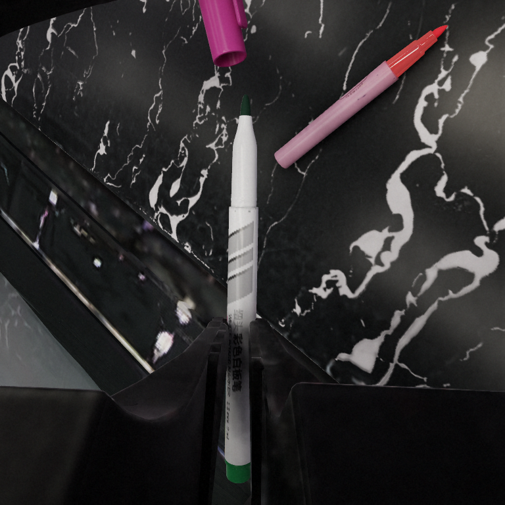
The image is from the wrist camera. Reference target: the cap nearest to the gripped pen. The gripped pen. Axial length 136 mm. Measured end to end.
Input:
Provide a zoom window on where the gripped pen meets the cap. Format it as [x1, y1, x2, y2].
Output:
[150, 20, 310, 180]
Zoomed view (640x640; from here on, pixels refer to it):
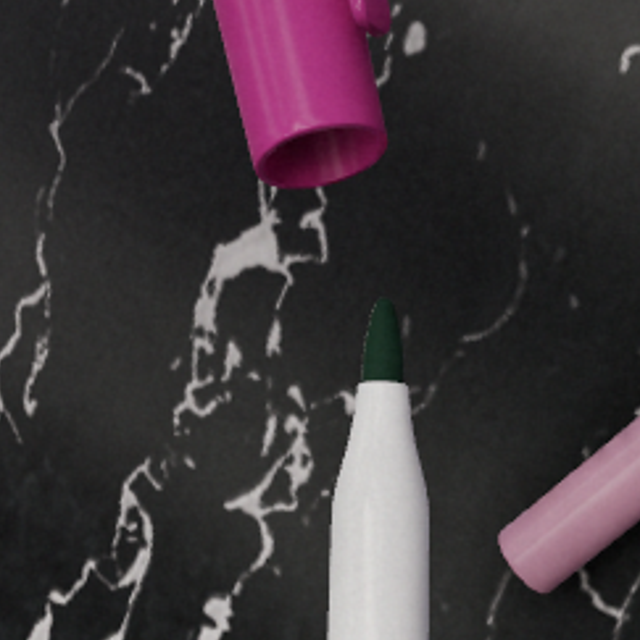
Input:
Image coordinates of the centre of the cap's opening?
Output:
[321, 157]
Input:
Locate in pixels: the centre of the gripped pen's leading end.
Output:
[384, 297]
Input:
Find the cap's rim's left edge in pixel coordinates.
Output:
[264, 172]
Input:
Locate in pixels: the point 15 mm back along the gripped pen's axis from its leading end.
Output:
[381, 488]
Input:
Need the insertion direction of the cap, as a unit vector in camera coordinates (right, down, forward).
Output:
[-0.22, -0.97, -0.02]
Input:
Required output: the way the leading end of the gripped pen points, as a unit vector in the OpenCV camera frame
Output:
[0.02, -0.99, -0.16]
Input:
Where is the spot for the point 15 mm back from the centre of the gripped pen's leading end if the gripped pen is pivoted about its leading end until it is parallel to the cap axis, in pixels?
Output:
[426, 479]
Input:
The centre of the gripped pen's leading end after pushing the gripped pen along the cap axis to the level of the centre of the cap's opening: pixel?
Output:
[354, 164]
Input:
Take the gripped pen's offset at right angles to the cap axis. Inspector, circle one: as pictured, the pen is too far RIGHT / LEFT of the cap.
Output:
Right
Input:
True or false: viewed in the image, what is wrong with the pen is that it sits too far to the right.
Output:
True
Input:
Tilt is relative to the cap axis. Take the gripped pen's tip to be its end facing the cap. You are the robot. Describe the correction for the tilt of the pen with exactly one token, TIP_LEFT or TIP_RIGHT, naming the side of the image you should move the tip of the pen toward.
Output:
TIP_LEFT
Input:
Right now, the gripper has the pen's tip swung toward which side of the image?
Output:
Right
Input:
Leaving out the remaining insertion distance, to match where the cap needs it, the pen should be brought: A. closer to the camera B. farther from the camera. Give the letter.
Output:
A
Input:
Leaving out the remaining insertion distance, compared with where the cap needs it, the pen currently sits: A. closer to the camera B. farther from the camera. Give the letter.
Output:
B
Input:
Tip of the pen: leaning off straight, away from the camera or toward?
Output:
Toward
